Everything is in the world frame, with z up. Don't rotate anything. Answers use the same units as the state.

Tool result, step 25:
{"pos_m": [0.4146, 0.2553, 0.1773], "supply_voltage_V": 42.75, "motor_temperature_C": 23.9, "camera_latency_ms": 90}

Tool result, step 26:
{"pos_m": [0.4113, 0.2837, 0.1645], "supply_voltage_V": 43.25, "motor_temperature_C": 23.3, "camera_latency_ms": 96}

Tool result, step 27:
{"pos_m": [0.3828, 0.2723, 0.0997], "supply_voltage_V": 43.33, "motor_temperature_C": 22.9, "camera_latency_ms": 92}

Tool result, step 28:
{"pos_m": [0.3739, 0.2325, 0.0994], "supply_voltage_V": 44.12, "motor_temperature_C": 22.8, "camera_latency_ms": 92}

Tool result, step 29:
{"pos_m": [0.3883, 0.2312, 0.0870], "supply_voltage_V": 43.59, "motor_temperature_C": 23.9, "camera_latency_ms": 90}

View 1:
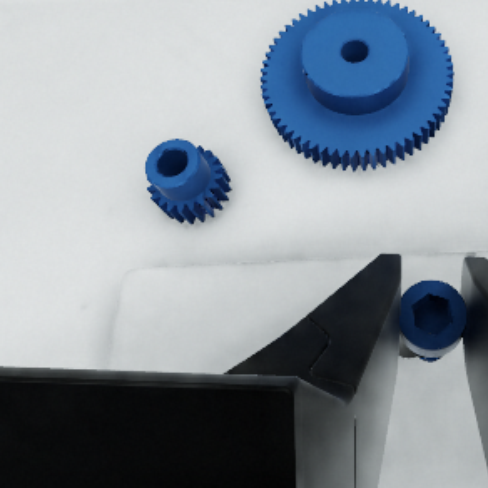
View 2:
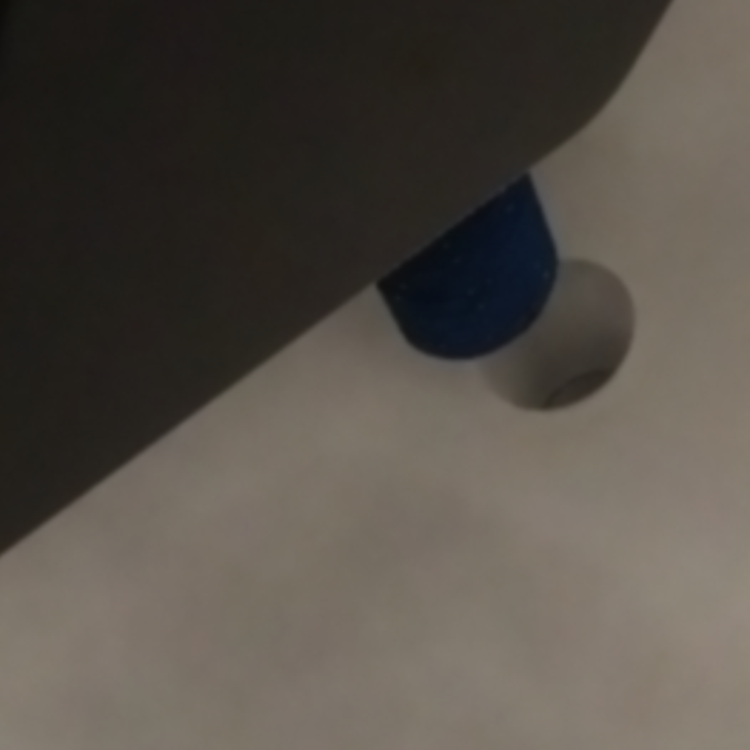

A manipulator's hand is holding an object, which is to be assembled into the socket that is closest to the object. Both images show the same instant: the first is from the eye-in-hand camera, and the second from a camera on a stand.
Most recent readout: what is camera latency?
90 ms
